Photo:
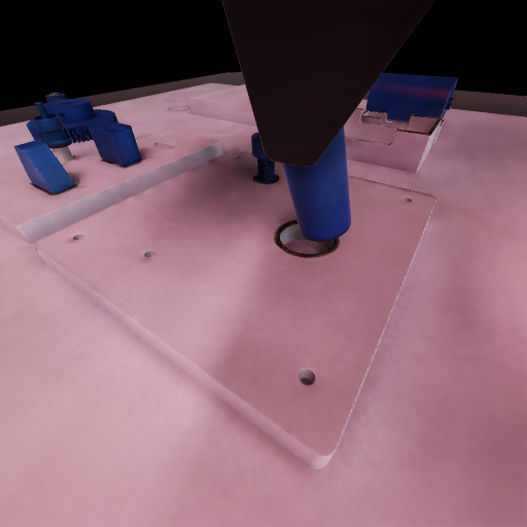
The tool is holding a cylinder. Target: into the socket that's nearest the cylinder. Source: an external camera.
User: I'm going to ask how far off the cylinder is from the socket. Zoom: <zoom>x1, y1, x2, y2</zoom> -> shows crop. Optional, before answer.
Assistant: <zoom>250, 120, 420, 290</zoom>
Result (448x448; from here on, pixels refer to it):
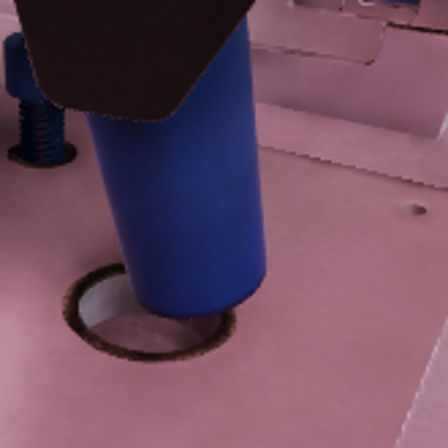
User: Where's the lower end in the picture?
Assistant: (197, 275)
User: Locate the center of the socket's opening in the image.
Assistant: (149, 307)
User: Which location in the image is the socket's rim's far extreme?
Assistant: (156, 268)
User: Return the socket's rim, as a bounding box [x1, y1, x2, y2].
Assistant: [78, 268, 221, 352]
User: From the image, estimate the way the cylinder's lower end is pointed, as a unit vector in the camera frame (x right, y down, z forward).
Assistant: [0.29, 0.65, 0.70]
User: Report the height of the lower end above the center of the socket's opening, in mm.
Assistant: 8.6 mm
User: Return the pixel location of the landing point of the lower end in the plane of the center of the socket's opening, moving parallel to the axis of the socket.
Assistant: (187, 332)
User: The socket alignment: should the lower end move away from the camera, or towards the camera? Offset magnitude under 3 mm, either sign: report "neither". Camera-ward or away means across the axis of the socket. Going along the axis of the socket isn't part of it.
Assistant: Away
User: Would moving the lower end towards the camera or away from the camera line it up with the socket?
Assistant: Away
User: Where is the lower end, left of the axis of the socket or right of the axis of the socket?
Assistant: Right
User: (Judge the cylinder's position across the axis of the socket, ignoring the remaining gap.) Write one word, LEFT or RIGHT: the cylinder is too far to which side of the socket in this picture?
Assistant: RIGHT
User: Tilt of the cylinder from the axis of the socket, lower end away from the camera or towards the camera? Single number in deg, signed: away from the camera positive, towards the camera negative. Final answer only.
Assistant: 9
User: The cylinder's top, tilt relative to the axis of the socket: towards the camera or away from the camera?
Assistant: Towards
